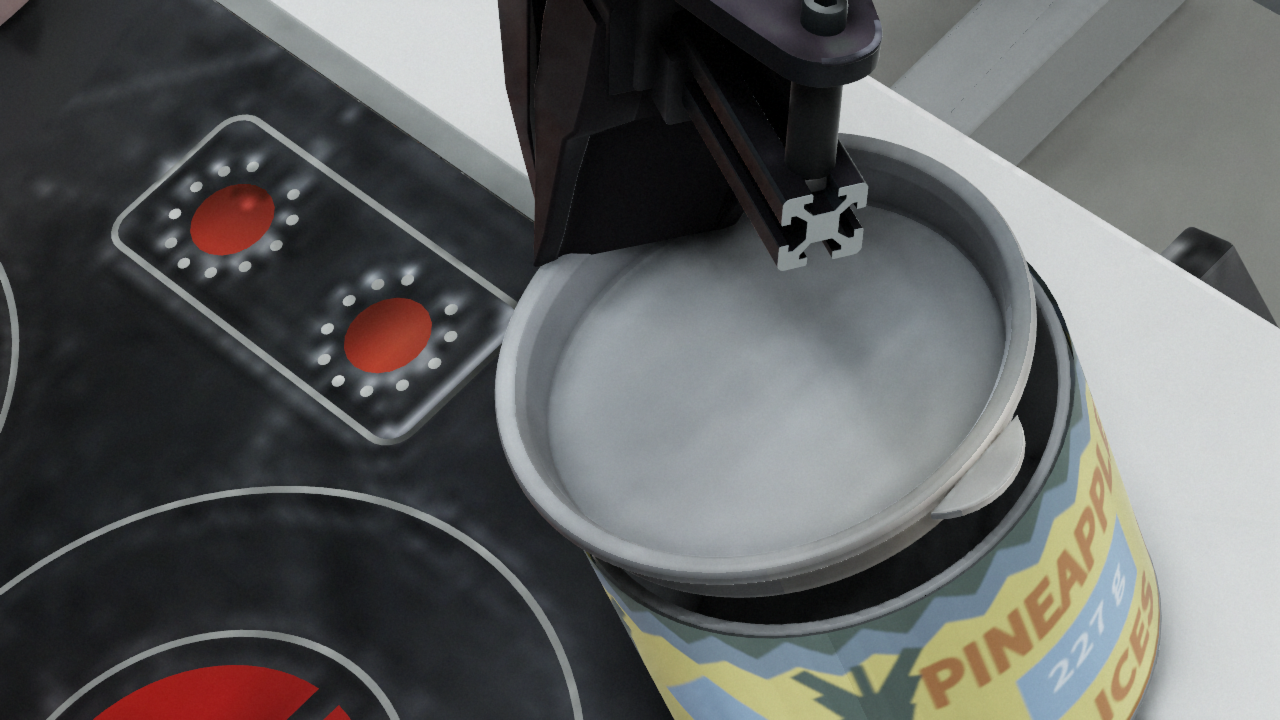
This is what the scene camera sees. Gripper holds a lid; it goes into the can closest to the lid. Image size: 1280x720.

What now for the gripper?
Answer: Move the lid 3 mm right and 2 mm to the near side. Then guide it straight in.
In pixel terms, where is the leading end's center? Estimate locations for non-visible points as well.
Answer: (779, 394)
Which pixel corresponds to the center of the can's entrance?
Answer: (812, 411)
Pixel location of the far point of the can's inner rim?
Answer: (735, 239)
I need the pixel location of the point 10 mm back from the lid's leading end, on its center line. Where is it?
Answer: (759, 343)
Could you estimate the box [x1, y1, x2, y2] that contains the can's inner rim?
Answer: [574, 212, 1056, 623]
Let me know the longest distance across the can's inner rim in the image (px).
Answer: 498 px
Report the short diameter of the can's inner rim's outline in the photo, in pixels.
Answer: 387 px
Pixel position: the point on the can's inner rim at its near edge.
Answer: (896, 596)
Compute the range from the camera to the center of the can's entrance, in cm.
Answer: 52.8 cm
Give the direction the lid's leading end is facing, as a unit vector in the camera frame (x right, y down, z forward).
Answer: [0.26, 0.60, 0.76]
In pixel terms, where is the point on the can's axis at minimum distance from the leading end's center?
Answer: (806, 399)
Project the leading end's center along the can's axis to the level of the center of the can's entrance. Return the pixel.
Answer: (785, 407)
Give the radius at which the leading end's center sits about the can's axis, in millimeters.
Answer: 4 mm
